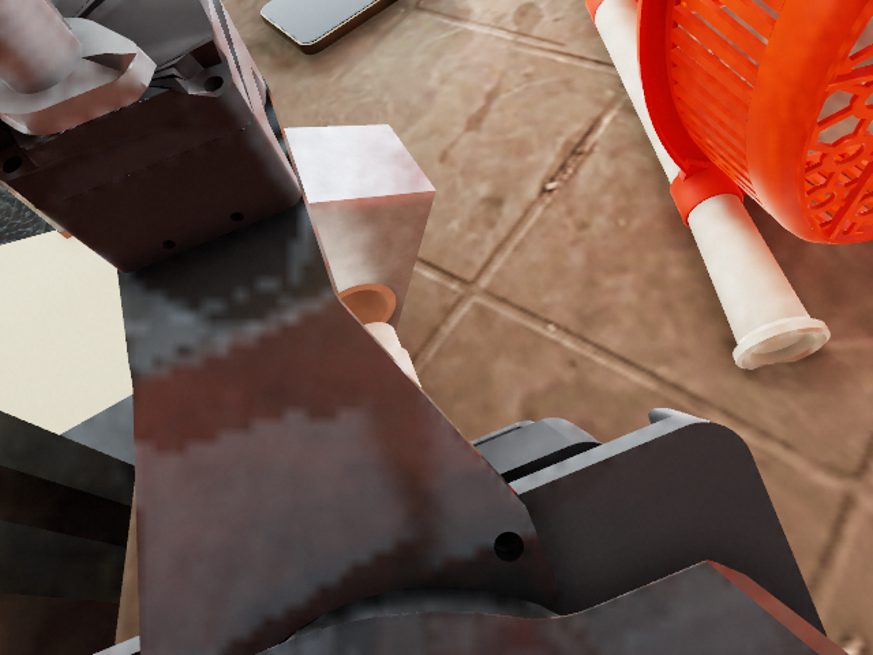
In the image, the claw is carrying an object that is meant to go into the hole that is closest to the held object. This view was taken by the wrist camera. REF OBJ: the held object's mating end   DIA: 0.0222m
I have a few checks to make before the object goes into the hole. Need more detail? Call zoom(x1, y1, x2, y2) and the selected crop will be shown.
zoom(300, 250, 440, 390)
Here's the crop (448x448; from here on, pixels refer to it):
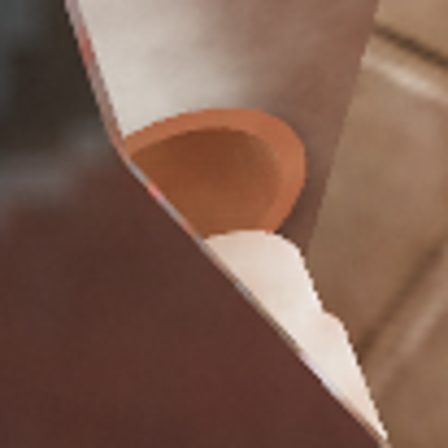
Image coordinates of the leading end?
[212, 277]
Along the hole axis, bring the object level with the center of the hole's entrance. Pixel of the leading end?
[184, 222]
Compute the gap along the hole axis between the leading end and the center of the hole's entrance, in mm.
8.1
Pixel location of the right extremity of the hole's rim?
[278, 158]
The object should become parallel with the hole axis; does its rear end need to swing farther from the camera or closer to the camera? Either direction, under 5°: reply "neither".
Closer
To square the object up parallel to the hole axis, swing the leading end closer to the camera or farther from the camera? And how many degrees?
7.0° farther
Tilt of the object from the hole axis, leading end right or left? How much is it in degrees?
6.7° right
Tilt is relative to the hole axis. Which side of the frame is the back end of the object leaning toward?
Left
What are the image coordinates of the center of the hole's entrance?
[178, 207]
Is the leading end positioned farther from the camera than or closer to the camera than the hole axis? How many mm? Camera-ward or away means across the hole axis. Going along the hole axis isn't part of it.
2.9 mm farther
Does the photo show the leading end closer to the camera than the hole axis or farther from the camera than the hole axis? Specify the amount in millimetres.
2.9 mm farther
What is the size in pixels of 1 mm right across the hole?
9.4
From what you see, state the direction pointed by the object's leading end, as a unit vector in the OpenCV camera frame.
[-0.35, -0.84, 0.42]
